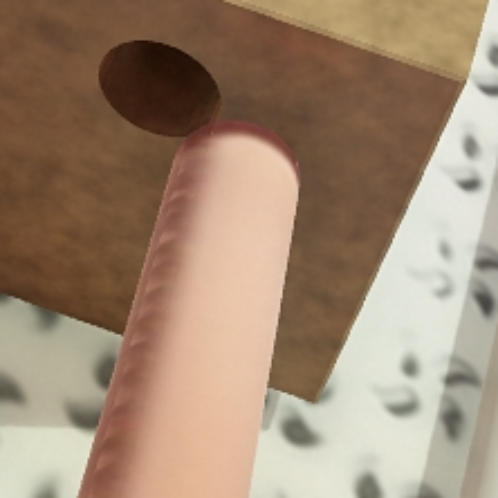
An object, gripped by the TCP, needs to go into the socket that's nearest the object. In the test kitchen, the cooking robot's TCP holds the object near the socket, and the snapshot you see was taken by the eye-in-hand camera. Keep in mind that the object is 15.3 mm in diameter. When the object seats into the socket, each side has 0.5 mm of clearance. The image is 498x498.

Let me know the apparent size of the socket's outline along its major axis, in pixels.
129 px
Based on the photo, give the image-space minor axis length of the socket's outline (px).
88 px
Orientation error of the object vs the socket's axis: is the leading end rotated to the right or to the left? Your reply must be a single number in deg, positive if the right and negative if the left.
-4
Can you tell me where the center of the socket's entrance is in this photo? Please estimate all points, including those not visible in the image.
(159, 90)
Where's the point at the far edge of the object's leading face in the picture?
(215, 222)
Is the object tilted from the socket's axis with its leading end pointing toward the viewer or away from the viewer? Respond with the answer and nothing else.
away
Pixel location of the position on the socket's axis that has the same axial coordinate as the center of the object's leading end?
(128, 159)
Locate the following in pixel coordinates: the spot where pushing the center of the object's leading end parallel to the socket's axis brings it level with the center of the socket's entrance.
(263, 103)
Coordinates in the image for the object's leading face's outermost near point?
(257, 124)
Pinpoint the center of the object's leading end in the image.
(236, 175)
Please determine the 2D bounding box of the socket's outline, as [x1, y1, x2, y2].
[98, 40, 221, 137]
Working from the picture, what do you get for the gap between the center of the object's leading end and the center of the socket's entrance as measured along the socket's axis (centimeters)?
1.25 cm
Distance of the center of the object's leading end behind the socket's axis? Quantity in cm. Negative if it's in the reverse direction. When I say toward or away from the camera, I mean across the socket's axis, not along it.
-0.52
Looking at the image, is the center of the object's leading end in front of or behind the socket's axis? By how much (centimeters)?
in front, 0.52 cm
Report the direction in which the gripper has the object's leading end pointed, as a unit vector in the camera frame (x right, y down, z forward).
[0.15, -0.64, 0.76]
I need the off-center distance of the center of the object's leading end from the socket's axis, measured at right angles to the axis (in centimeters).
1.38 cm
